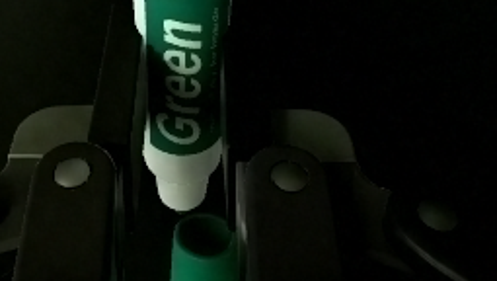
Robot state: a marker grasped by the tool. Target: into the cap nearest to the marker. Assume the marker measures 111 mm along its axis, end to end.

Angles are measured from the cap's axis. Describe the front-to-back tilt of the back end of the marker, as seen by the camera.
Leaning toward the camera
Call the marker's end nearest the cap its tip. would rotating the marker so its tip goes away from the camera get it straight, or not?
no
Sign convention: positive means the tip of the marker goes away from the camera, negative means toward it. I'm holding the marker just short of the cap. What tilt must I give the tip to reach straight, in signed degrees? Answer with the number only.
-18
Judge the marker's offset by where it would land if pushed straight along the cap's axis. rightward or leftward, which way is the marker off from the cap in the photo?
leftward
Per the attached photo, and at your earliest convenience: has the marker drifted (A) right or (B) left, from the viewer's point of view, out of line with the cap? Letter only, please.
B
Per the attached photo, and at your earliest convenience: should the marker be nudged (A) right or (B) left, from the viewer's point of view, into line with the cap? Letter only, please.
A
